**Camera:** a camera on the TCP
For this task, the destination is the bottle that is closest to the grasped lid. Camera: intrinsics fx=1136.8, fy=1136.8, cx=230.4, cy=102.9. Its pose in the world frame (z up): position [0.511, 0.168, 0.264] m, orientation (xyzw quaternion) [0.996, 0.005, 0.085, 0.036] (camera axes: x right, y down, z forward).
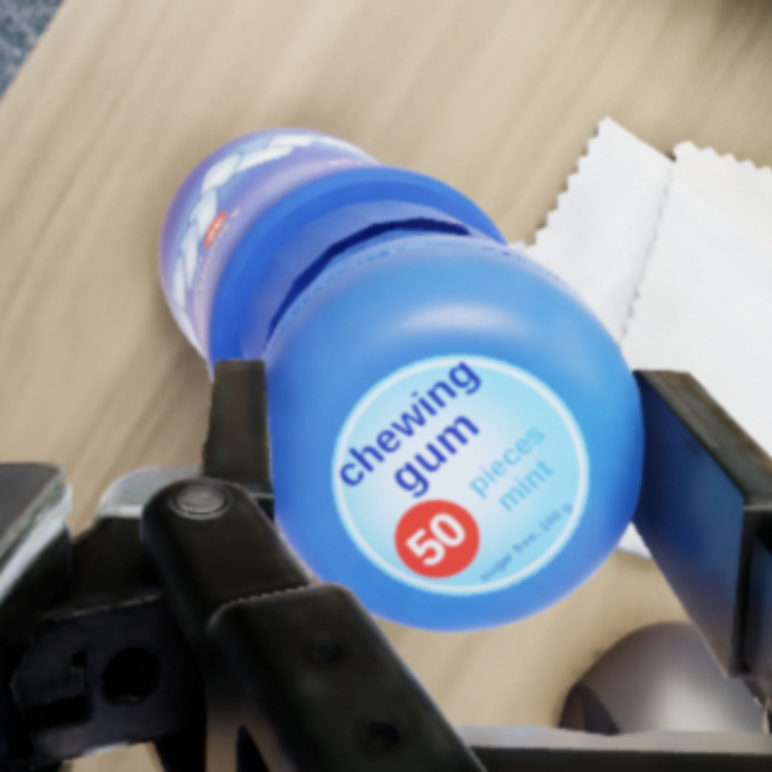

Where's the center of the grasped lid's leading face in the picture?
(436, 410)

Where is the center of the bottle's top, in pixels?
(413, 366)

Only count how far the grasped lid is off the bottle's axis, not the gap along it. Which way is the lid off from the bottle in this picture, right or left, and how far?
Right, 1.3 mm

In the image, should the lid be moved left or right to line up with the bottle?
Left

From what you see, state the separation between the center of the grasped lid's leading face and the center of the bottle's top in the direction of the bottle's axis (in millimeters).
6.6 mm

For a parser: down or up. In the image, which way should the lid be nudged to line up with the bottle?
up

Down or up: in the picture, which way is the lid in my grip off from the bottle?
down

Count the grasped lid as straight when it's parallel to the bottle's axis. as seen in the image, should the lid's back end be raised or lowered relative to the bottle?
it should be raised.

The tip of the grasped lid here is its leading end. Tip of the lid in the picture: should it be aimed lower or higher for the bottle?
lower

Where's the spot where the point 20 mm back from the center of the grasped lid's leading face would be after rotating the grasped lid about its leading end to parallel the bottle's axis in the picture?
(489, 462)

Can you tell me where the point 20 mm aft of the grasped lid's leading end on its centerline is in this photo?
(457, 475)

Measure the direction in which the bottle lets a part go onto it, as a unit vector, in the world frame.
[0.00, 0.00, -1.00]

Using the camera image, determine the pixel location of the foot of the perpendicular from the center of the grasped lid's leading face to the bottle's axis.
(428, 380)

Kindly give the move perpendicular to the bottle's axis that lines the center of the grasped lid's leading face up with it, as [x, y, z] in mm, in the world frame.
[-1.4, 4.7, 0.0]

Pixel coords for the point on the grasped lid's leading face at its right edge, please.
(623, 416)

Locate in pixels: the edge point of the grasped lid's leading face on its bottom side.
(432, 580)

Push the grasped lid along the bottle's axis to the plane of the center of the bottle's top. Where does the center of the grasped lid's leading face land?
(421, 396)

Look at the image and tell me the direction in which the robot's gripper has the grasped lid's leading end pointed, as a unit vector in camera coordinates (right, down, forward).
[0.04, -0.16, 0.99]
